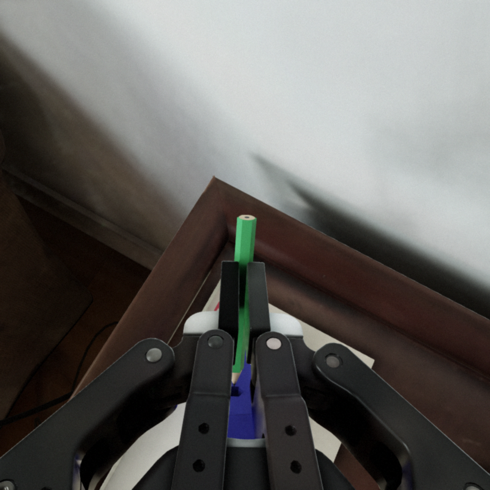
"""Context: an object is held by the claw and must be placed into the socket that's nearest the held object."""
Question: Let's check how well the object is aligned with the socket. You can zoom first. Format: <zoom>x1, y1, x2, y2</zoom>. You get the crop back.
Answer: <zoom>180, 310, 280, 410</zoom>
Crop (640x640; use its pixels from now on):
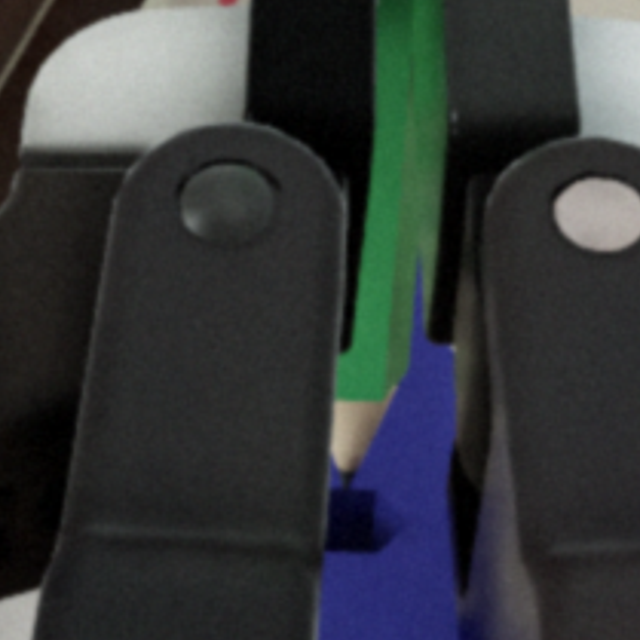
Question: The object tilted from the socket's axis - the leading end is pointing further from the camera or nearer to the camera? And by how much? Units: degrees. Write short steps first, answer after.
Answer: If it were straight, the object would be seen about 56° from end-on
It's seen about 48° from end-on
Its tail end leans 56 - 48 = 8° nearer to the camera, so its leading end points further from the camera
Answer: 8° further
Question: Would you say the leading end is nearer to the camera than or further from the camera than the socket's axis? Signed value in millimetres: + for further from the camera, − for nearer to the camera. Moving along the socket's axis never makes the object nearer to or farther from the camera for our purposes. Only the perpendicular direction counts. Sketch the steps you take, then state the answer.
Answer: Leading end at (346, 489), socket at (348, 519)
Gap along the axis ≈ 2.5 mm
Pushed straight in, it lands at (344, 518)
Its miss has a component of 1.2 px further from the camera
Scale that way ≈ 8.06 px/mm
Offset = 1.2 / 8.06 = 0.1 mm
Answer: 0.1
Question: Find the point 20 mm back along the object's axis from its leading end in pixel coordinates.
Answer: (362, 272)
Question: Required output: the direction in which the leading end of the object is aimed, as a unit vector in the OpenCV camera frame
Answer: [-0.07, 0.92, 0.38]
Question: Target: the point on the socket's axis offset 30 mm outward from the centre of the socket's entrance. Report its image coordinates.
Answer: (373, 159)
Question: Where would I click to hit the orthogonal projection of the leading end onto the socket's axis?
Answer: (350, 491)
